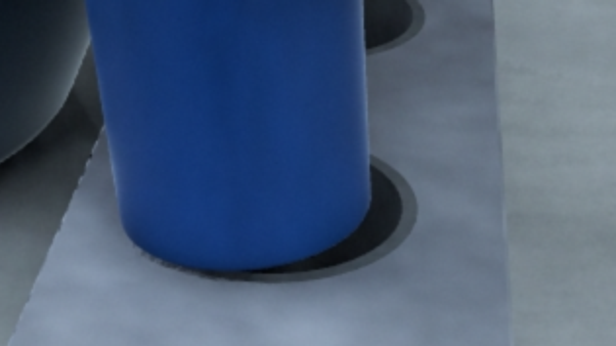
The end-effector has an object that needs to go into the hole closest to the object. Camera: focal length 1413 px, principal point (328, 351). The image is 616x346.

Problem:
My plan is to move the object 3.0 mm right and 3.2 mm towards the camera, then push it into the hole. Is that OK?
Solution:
No. That move goes the wrong way. Swing the object's rear end 5° right, pivoting on its leading end. Shift the object 3.0 mm right and 3.2 mm away from the camera. Then slide it straight in.

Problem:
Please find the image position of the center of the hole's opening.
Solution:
(270, 201)

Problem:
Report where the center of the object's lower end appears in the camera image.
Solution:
(245, 205)

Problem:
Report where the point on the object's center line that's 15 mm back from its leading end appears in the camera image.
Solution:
(234, 89)

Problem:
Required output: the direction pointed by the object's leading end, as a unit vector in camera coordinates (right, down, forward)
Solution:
[0.05, 0.81, 0.58]

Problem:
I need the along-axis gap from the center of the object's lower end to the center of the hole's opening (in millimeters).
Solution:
1.3

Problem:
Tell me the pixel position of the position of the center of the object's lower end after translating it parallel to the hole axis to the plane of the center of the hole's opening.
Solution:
(245, 215)
